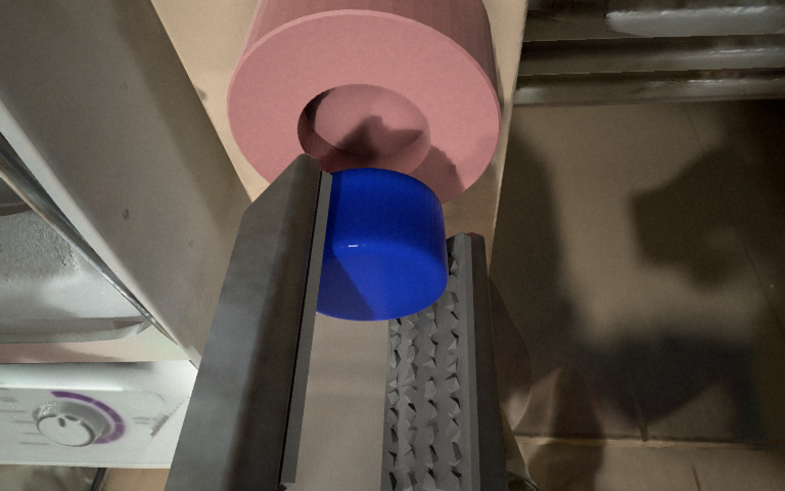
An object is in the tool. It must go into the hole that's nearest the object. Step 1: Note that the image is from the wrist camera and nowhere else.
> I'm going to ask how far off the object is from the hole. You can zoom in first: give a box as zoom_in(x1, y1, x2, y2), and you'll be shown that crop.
zoom_in(190, 0, 520, 330)
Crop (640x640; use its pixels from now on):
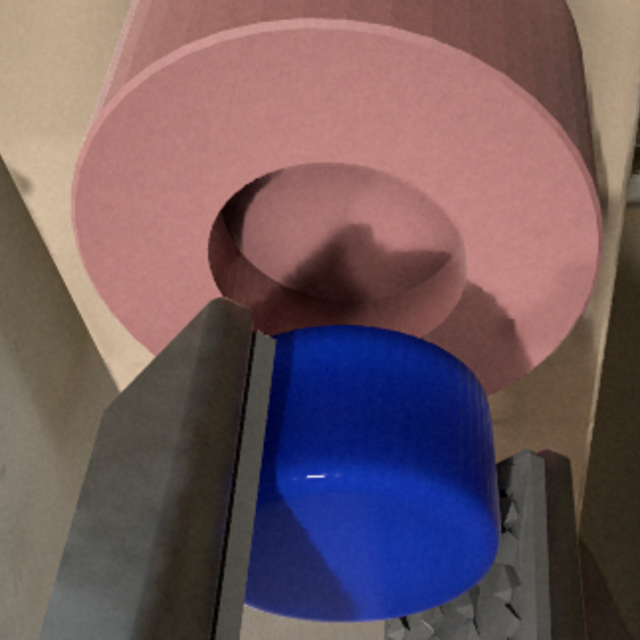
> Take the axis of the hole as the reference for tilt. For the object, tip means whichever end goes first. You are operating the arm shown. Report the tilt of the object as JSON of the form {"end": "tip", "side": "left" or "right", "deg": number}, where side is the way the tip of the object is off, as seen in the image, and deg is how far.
{"end": "tip", "side": "left", "deg": 4}
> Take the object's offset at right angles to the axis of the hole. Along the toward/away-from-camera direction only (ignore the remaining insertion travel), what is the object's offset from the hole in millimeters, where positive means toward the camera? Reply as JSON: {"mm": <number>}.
{"mm": 2}
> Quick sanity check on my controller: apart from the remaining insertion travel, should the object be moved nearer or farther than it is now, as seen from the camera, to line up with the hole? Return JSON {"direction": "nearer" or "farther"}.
{"direction": "farther"}
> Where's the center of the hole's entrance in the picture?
[337, 269]
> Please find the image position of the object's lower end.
[344, 424]
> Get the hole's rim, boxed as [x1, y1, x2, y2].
[208, 162, 467, 355]
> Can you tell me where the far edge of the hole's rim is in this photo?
[330, 354]
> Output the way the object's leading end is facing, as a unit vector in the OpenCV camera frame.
[-0.03, -0.83, 0.55]
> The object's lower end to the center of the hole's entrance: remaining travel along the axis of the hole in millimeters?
25 mm
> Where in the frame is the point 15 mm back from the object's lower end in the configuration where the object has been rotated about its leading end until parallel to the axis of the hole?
[334, 545]
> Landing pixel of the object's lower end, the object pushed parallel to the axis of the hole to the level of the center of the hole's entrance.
[358, 258]
